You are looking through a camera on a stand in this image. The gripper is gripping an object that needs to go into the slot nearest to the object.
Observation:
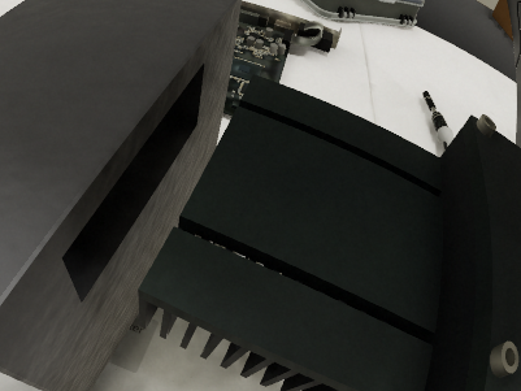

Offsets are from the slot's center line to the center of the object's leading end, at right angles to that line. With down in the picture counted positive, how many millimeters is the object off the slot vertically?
-1 mm
